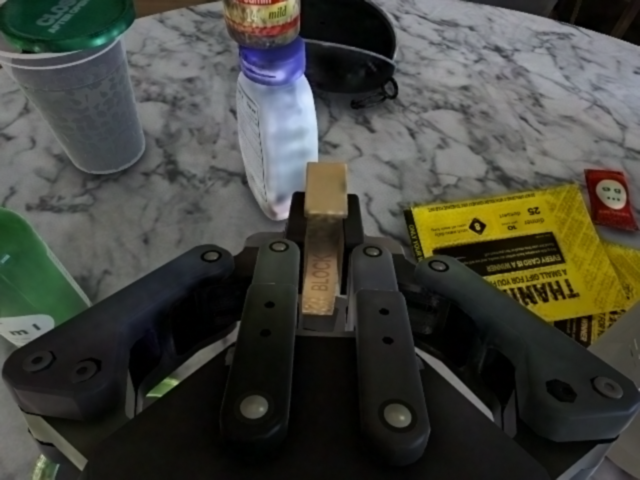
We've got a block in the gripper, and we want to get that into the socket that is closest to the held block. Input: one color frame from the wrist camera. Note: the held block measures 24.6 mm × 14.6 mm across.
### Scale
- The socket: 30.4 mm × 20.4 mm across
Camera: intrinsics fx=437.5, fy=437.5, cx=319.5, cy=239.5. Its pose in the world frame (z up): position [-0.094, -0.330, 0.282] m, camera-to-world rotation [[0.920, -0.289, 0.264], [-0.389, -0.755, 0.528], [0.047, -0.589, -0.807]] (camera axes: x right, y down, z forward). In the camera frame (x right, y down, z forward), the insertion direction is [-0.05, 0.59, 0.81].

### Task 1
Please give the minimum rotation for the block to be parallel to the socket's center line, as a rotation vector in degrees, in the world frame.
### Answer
[0, 0, 0]

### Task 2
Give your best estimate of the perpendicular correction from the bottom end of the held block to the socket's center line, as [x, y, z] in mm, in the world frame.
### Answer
[-1.3, -2.9, 0.0]

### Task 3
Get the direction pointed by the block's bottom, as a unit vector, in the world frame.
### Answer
[0.00, 0.00, -1.00]

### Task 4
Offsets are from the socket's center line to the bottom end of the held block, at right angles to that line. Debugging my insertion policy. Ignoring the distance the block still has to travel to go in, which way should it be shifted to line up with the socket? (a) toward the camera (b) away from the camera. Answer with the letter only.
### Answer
a

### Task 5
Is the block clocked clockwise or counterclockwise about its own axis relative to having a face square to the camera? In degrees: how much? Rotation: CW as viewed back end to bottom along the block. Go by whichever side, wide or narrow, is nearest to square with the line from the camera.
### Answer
3° counterclockwise

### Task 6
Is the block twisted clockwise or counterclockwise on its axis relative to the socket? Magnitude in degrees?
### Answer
13° counterclockwise

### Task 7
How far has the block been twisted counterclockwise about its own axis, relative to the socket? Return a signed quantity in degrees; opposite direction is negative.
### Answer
13

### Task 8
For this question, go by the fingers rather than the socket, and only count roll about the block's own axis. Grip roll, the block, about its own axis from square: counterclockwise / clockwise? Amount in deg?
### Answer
1° counterclockwise
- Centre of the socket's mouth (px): (314, 328)
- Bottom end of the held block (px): (317, 292)
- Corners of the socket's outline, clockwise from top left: (304, 299), (339, 308), (326, 358), (289, 349)
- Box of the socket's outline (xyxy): [289, 299, 339, 358]
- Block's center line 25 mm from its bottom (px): (320, 264)
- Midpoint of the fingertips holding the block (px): (324, 215)
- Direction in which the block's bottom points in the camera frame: [-0.04, 0.59, 0.81]
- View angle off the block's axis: 29°
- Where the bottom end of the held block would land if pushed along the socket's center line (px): (315, 322)
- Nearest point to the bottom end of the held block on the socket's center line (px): (317, 298)
